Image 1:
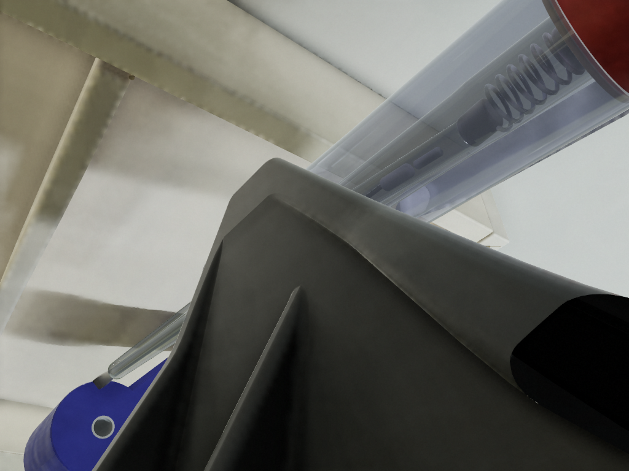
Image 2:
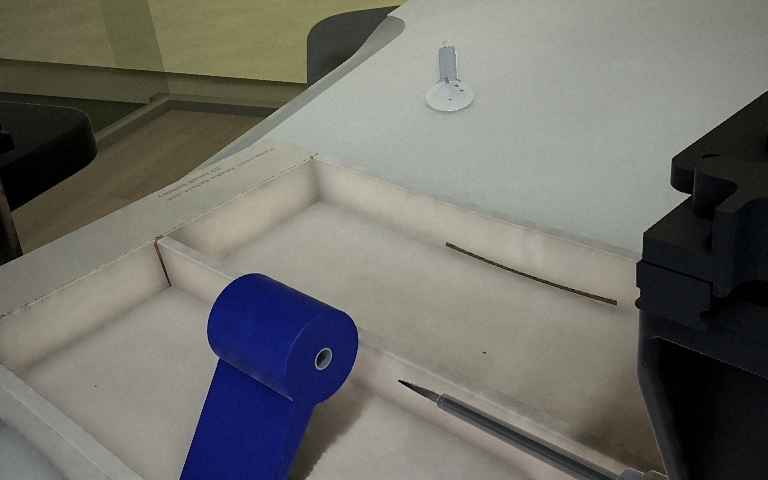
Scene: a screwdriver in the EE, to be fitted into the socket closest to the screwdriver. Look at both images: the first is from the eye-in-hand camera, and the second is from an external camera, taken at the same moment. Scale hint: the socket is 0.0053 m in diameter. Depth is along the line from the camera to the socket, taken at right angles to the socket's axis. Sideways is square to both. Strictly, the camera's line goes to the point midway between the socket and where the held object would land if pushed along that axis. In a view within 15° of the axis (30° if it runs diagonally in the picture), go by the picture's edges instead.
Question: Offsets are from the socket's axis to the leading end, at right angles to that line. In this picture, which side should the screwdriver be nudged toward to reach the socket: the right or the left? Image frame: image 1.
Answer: It should be nudged toward the right.

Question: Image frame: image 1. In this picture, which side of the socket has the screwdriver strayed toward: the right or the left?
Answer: It has strayed toward the left.

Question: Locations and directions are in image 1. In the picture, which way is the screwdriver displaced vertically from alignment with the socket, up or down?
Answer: Up

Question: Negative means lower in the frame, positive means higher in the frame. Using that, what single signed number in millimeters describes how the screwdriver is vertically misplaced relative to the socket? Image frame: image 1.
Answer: +4.1 mm

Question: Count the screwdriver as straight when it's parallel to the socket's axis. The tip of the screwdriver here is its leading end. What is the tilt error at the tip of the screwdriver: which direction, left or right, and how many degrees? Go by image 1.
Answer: Left, 2°

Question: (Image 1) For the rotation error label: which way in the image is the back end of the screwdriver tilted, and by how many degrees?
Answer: Right, 2°

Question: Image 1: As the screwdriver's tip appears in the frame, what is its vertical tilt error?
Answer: Tip tilted up
